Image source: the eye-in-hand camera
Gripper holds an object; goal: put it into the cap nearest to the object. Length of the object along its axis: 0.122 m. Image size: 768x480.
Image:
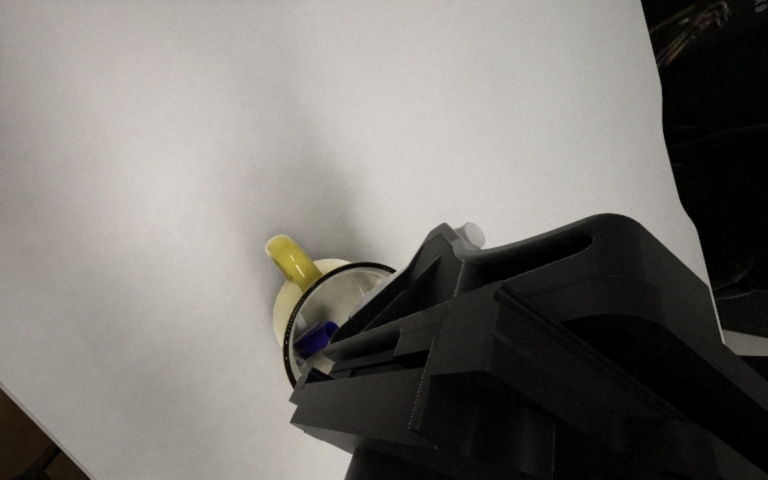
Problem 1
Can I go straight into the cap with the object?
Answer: Not yet. Swing the object's tail end 15° away from the camera, pivoting on its leading end. Shift the object 3 mm away from the camera. Then push it straight in.
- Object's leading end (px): (349, 319)
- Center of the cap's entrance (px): (332, 331)
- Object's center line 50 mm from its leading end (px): (387, 293)
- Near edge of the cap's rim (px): (326, 334)
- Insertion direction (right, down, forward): [-0.67, 0.55, 0.50]
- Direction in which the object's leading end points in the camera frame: [-0.53, 0.48, 0.70]
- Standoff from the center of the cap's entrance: 23 mm
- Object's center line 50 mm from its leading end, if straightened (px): (399, 285)
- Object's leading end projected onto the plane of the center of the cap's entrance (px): (330, 332)
